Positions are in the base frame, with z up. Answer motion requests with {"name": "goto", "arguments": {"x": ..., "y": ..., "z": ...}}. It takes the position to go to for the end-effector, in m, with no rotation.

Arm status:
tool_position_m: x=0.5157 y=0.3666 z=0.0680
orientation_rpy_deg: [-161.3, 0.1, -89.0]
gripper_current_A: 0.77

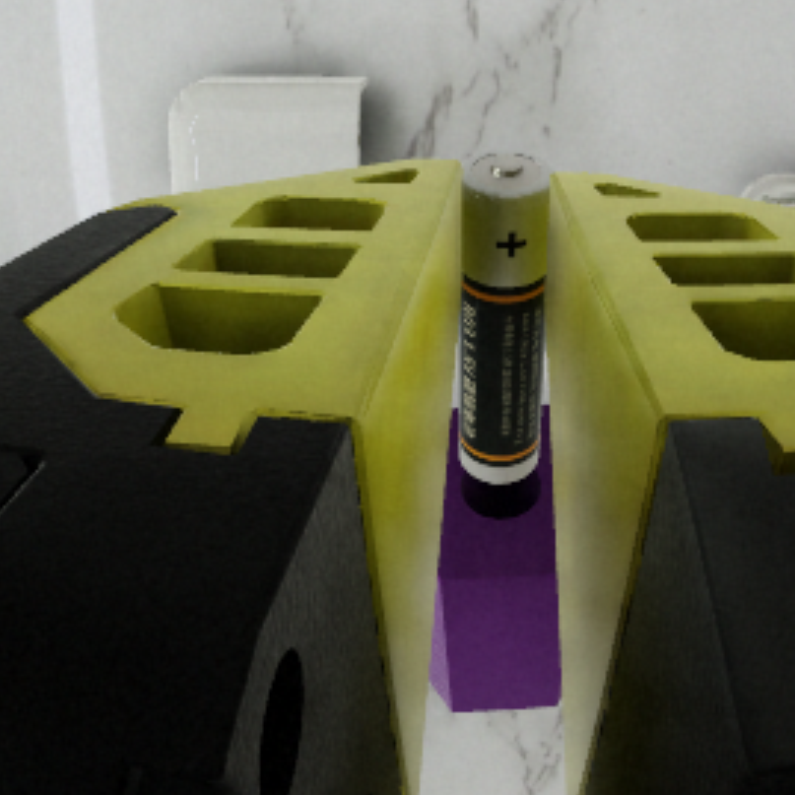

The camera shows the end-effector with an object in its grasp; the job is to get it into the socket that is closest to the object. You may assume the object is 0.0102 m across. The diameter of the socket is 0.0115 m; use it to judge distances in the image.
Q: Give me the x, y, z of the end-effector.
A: x=0.5157 y=0.3666 z=0.0680
